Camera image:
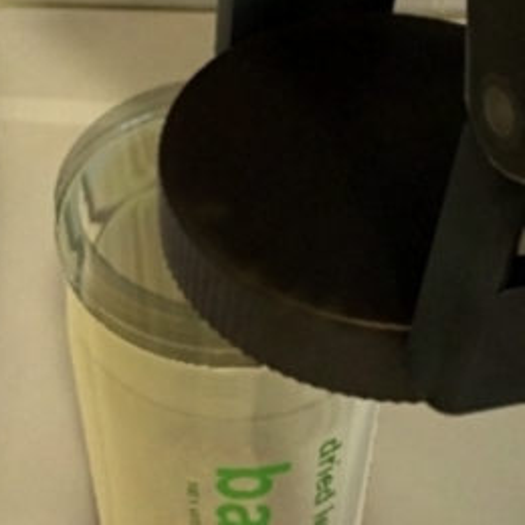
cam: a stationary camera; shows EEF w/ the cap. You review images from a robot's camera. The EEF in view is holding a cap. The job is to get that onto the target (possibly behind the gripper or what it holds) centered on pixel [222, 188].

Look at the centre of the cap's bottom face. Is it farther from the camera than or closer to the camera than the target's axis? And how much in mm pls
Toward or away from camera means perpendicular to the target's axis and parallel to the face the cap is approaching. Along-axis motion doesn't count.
closer, 8.1 mm
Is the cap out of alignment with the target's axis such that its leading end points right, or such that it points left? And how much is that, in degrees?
left, 1 degree
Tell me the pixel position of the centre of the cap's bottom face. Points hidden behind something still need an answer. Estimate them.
(373, 223)
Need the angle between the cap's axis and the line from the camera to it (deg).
41 degrees
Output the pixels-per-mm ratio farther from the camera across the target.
5.6
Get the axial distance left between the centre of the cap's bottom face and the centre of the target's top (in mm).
4.5 mm
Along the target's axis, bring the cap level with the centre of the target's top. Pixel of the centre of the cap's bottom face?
(370, 246)
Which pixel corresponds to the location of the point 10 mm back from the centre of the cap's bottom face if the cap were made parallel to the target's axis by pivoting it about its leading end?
(380, 167)
